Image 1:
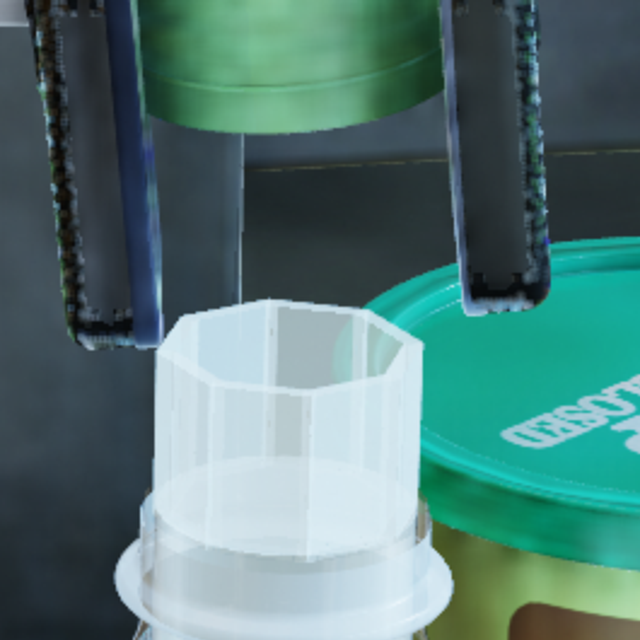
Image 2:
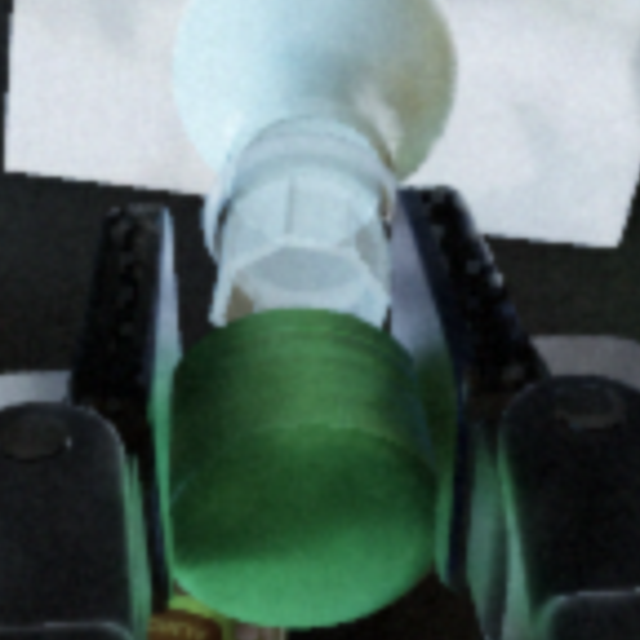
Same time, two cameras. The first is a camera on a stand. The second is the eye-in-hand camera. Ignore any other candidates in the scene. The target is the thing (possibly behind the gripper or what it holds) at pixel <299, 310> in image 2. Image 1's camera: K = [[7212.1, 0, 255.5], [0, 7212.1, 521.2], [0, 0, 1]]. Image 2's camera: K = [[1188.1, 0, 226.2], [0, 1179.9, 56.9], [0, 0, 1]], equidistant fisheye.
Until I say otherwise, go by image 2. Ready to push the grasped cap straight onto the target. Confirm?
No. Tilt the grasped cap's back end 5° left, pivoting on its leading end. Move the grasped cap 4.0 mm farther from the camera. Then push it straight on.
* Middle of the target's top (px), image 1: x=290, y=347
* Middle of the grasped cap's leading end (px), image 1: x=292, y=73
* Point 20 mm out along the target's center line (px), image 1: x=297, y=103
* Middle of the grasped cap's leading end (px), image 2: x=294, y=415
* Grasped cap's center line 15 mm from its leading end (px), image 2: x=303, y=521
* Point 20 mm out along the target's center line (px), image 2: x=291, y=421
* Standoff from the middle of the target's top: 23.8 mm
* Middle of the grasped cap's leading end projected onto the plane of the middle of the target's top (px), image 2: x=303, y=281
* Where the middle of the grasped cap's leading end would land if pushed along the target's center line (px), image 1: x=283, y=365
